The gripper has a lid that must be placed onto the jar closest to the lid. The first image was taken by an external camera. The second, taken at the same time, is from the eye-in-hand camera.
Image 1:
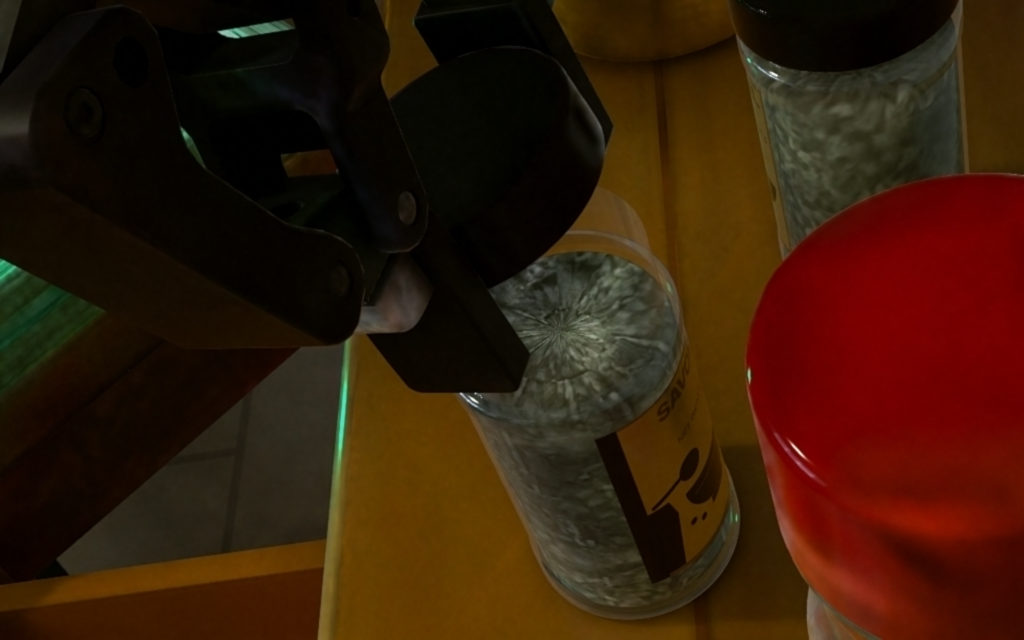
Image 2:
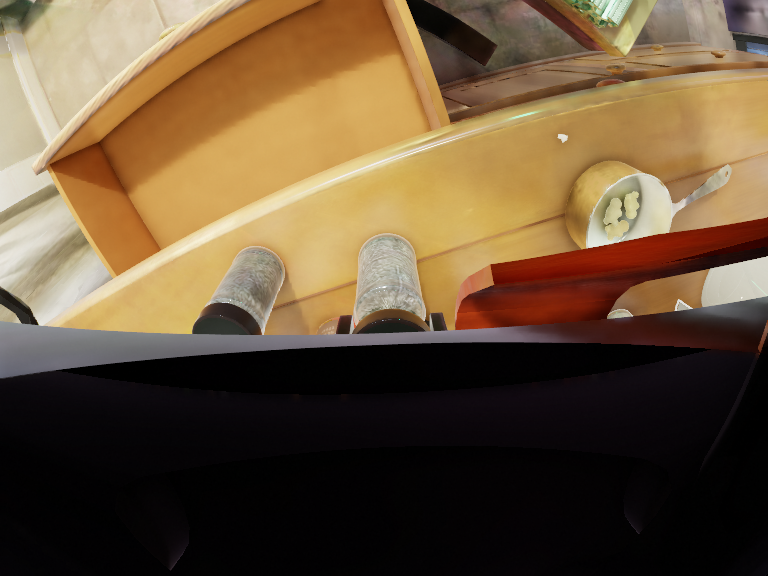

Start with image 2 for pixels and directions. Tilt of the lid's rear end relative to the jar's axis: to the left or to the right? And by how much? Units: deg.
1 deg left
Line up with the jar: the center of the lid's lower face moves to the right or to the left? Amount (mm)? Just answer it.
1 mm left
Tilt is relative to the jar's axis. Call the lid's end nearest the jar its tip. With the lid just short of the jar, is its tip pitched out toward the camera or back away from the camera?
Back away from the camera
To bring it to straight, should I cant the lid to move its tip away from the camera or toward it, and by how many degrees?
Tip toward the camera, 14°
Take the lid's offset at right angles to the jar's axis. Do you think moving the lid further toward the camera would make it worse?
Yes
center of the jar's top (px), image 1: [555, 318]
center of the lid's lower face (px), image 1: [483, 196]
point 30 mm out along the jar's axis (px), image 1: [511, 205]
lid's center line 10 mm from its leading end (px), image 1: [453, 155]
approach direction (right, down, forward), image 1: [0.26, 0.62, 0.74]
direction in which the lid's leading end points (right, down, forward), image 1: [0.48, 0.60, 0.63]
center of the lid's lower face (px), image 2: [392, 347]
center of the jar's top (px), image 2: [389, 317]
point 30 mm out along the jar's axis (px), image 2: [391, 351]
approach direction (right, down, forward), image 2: [-0.02, -0.56, 0.83]
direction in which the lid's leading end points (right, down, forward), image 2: [0.01, -0.34, 0.94]
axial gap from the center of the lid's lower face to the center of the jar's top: 31 mm
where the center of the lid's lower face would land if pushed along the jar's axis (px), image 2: [390, 311]
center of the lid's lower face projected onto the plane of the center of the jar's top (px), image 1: [531, 314]
